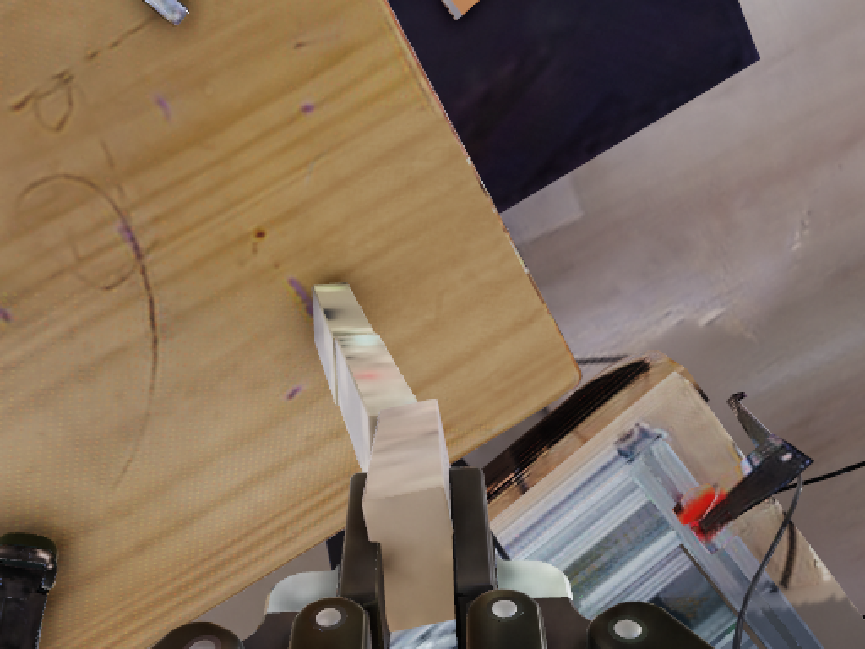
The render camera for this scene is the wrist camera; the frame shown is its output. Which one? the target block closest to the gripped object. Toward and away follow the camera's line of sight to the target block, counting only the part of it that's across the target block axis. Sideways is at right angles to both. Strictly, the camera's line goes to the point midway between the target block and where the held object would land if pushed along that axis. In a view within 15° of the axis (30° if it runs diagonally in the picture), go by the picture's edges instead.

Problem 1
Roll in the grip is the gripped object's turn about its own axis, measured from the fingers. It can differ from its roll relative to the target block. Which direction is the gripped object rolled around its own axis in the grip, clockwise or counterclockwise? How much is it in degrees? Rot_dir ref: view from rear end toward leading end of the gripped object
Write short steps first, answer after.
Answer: Across its leading end, its midline runs from [388, 455] to [445, 444]
Square in the fingers, that would run from [388, 451] to [446, 448]
So it's rolled about 8° counterclockwise
So: Counterclockwise, 8 degrees
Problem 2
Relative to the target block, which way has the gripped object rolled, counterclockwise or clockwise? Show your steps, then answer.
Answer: Across its leading end, its midline runs from [388, 455] to [445, 444]
Matched to the target block, that would run from [388, 451] to [446, 448]
So it's rolled about 9° counterclockwise
So: Counterclockwise
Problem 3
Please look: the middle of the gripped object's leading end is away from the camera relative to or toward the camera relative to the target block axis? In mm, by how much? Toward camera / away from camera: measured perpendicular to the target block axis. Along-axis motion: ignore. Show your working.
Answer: Leading end at [417, 450], target block at [397, 456]
Gap along the axis ≈ 10.3 mm
Pushed straight on, it lands at [410, 434]
Its miss has a component of 14.3 px toward the camera
Scale that way ≈ 3.36 px/mm
Offset = 14.3 / 3.36 = 4.3 mm
So: Toward, 4.3 mm
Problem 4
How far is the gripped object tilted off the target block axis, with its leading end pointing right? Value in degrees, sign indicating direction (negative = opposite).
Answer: 6
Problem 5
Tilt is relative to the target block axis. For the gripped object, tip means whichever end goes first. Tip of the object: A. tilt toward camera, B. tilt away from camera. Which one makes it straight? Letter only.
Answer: A
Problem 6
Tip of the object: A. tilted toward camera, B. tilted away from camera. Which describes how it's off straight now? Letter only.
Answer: B
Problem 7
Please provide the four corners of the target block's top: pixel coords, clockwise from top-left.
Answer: [367, 415], [423, 409], [426, 494], [371, 501]
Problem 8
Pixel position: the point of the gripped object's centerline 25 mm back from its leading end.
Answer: [417, 477]
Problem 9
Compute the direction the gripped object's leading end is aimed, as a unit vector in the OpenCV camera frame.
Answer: [-0.02, -0.12, 0.99]
